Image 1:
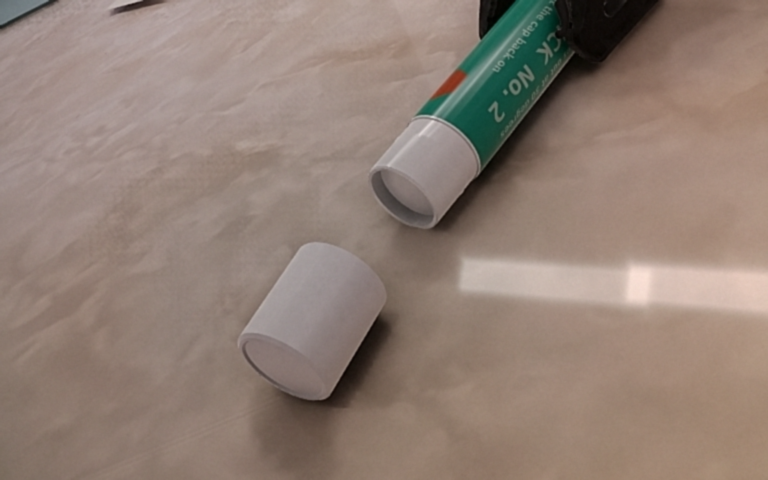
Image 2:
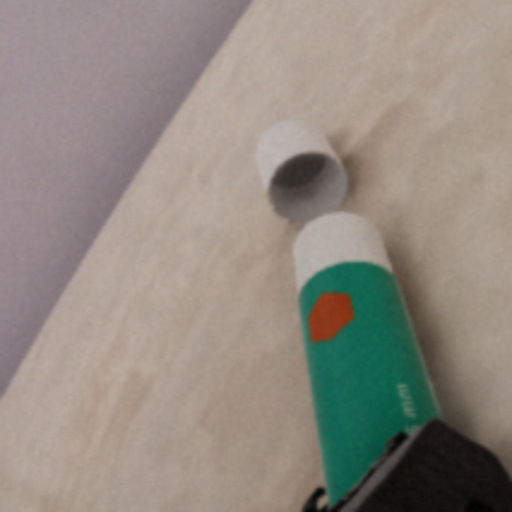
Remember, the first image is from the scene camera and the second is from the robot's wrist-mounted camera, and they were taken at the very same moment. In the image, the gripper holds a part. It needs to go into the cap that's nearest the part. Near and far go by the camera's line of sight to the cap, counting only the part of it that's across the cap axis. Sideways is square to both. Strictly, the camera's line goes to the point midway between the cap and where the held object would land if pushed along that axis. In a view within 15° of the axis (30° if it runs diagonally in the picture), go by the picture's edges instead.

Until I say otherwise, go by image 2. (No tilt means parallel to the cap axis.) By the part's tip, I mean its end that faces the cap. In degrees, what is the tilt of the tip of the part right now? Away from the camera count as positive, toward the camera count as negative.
-5°
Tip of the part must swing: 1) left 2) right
1
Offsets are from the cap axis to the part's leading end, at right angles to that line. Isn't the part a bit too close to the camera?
No
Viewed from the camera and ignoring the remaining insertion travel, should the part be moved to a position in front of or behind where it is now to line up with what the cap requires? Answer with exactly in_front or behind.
in_front
